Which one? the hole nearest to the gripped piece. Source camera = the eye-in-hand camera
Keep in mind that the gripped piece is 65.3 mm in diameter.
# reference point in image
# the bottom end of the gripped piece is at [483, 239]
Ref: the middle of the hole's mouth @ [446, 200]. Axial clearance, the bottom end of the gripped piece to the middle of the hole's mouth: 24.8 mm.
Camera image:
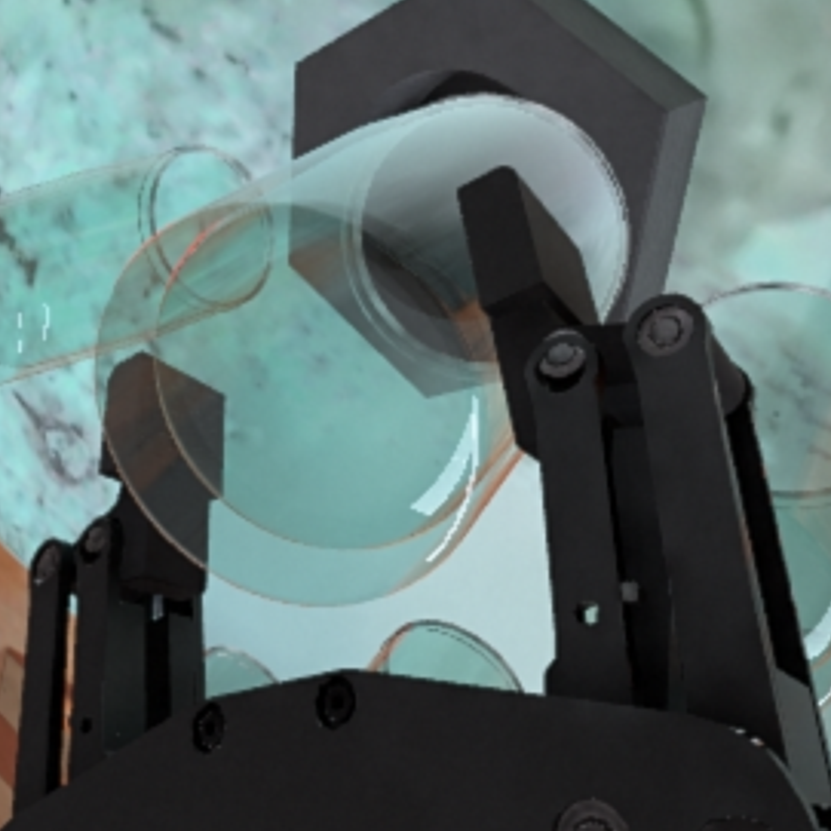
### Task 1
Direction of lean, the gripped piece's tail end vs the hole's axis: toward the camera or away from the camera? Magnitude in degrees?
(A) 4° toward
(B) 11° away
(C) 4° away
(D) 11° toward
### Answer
D
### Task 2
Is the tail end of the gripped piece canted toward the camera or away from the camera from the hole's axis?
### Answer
toward
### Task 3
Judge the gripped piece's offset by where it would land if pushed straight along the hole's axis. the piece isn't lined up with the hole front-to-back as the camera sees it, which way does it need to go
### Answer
back, away from the camera
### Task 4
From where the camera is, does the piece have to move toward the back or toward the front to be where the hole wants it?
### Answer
back
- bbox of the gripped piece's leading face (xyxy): [354, 94, 629, 369]
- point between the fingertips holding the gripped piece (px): [321, 327]
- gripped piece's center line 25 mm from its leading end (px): [455, 263]
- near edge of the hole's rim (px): [558, 148]
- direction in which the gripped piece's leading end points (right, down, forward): [0.37, -0.31, 0.87]
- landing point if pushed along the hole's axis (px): [523, 218]
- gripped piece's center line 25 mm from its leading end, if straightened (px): [434, 264]
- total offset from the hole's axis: 22 mm
